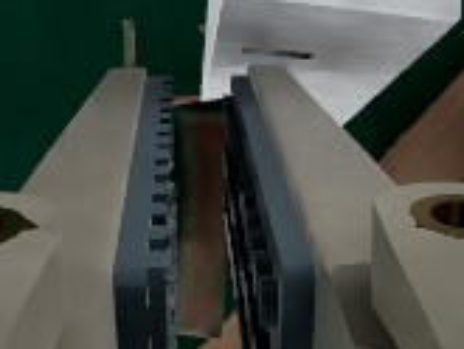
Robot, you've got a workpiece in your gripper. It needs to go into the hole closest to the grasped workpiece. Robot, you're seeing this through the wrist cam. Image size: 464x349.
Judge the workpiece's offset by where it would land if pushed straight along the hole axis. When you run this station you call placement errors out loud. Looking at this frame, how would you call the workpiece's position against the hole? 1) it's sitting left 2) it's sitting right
1
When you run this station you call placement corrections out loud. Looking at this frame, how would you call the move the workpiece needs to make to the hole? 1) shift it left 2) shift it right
2
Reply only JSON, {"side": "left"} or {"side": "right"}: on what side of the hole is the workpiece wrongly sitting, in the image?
{"side": "left"}
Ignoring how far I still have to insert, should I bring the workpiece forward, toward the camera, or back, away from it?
I should bring it forward.
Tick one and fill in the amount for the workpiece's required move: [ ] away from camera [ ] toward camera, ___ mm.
Toward camera, 2 mm
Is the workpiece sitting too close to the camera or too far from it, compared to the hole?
Too far
